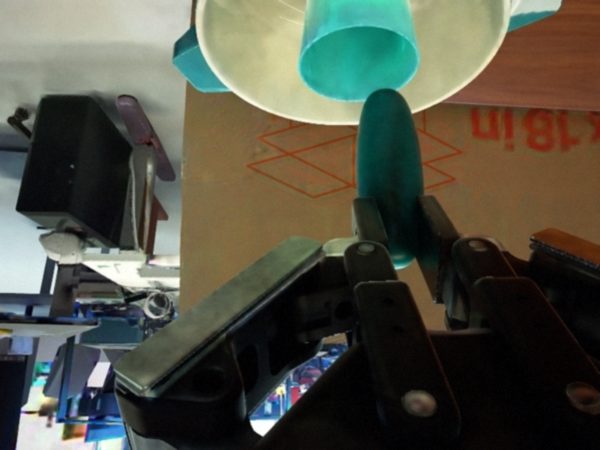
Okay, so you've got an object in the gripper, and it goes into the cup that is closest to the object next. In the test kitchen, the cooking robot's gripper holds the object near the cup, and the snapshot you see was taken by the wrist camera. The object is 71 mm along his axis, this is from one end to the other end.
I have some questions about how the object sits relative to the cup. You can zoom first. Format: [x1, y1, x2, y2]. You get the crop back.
[200, 0, 540, 340]
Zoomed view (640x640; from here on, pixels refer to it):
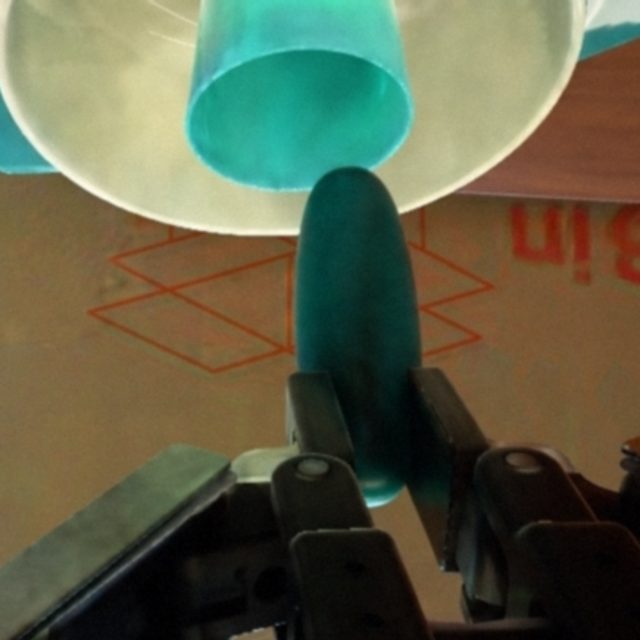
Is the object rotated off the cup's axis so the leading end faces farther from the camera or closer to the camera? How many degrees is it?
Closer, 1 deg
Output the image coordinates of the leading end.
x=346, y=175
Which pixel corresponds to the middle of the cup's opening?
x=297, y=127
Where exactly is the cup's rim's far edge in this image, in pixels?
x=302, y=188
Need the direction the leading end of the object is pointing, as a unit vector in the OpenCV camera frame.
[0.01, -0.95, 0.32]
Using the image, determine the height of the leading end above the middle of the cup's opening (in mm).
13.0 mm
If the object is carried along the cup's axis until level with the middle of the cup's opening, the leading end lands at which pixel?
x=343, y=123
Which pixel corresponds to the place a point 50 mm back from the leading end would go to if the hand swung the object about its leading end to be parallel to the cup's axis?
x=357, y=398
